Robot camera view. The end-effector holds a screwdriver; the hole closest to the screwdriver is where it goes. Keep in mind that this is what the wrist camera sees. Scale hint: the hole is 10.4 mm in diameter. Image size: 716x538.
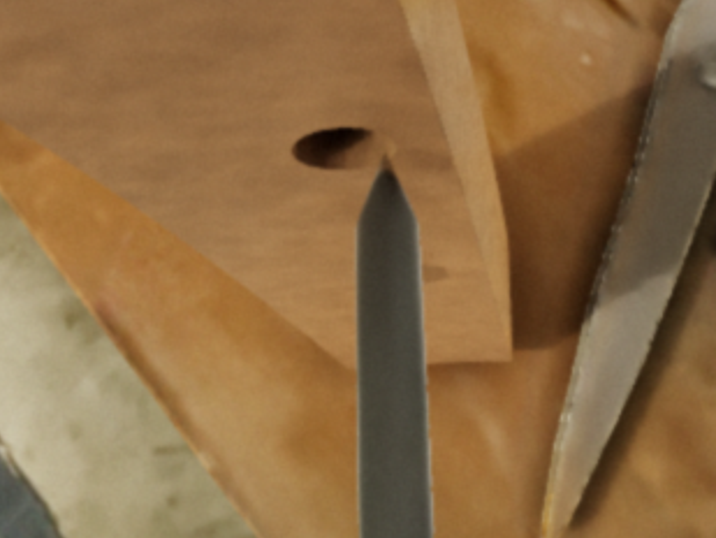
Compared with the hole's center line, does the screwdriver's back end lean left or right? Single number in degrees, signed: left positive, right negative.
0

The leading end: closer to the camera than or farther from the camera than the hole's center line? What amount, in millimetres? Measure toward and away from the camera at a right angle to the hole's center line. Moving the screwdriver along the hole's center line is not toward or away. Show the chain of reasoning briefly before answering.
Leading end at [384, 151], hole at [344, 149]
Gap along the axis ≈ 0.2 mm
Pushed straight in, it lands at [384, 149]
Its miss has a component of 0.9 px farther from the camera
Scale that way ≈ 4.04 px/mm
Offset = 0.9 / 4.04 = 0.2 mm
Final answer: Farther, 0.2 mm

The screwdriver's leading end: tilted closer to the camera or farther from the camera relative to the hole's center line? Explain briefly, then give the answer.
If it were straight, the screwdriver would be seen about 63° from end-on
It's seen about 41° from end-on
Its back end leans 63 - 41 = 22° closer to the camera, so its leading end points farther from the camera
Final answer: Farther

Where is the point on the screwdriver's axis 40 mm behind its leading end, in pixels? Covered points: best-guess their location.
[396, 469]

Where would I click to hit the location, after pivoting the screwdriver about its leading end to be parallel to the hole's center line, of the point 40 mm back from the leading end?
[393, 512]
